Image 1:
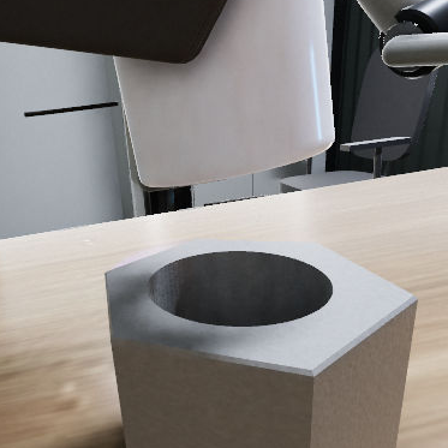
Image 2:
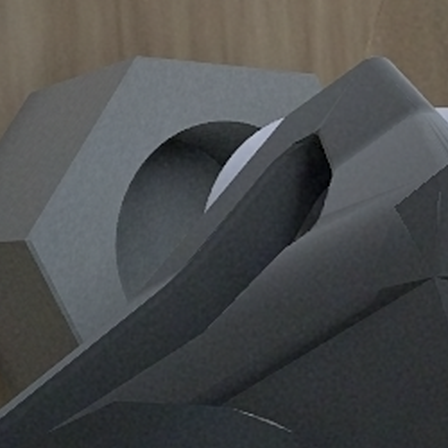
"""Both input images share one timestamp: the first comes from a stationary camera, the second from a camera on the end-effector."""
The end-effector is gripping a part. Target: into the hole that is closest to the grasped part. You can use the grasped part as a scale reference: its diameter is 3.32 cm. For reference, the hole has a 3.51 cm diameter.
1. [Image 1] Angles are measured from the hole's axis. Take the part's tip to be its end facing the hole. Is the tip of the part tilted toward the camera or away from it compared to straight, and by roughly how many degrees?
Toward the camera, 2°
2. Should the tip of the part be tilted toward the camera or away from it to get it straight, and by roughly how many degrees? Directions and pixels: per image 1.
Away from the camera, 2°
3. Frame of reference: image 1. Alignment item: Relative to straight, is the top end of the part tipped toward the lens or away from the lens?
The top end is tipped 2° away from the lens.
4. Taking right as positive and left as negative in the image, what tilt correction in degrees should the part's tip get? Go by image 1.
-7°
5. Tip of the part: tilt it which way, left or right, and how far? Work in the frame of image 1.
7° to the left
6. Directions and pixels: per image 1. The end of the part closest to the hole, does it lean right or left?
It leans right.
